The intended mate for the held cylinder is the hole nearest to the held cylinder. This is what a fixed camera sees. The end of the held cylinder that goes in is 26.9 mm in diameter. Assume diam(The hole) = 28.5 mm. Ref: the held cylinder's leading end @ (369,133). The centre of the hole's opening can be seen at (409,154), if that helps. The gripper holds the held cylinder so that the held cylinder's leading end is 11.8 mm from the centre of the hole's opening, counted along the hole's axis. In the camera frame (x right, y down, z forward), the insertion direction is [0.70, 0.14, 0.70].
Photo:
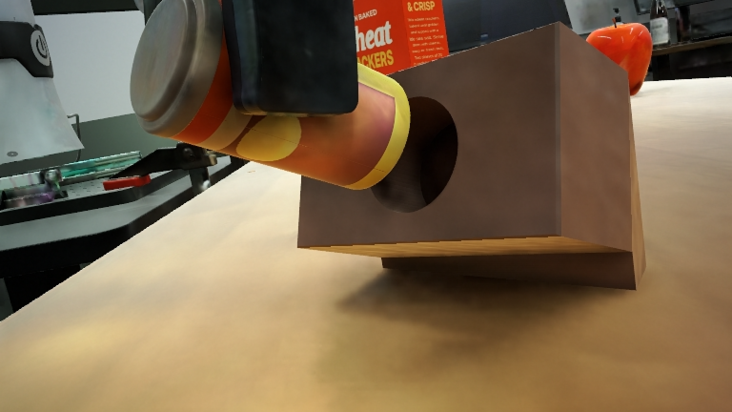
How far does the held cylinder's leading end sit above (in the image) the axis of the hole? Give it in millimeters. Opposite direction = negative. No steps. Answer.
1.9
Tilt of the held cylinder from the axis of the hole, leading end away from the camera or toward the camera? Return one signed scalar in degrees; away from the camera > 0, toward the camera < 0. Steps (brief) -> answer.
Leading end at (369,133)
50 mm back along its center line: (160,56)
If it were straight, that would be at (165,68)
The difference has a component of 8.8 px away from the camera
At about 2.48 px/mm, that's 8.8 / 2.48 = 3.5 mm
Its tail end leans asin(3.5 / 50) = 4° that way, so its leading end points toward the camera
Final answer: -4
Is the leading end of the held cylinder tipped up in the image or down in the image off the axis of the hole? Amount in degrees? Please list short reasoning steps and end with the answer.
Leading end at (369,133)
50 mm back along its center line: (160,56)
If it were straight, that would be at (165,68)
The difference has a component of 10.5 px up in the image
At about 5.86 px/mm, that's 10.5 / 5.86 = 1.8 mm
Its tail end leans asin(1.8 / 50) = 2° that way, so its leading end points down in the image
Final answer: down, 2°
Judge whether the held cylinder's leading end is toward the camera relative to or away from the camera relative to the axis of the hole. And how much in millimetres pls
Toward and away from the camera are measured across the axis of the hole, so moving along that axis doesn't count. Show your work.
Leading end at (369,133), hole at (409,154)
Gap along the axis ≈ 11.8 mm
Pushed straight in, it lands at (403,144)
Its miss has a component of 8.6 px away from the camera
Scale that way ≈ 3.03 px/mm
Offset = 8.6 / 3.03 = 2.8 mm
Final answer: away, 2.8 mm
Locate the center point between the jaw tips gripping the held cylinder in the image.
(250,125)
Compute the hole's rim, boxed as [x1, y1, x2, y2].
[366, 96, 458, 212]
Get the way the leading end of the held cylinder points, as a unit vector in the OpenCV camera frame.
[0.73, 0.19, 0.65]
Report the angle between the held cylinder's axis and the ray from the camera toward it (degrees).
51°
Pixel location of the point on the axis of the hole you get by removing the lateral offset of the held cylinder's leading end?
(375,144)
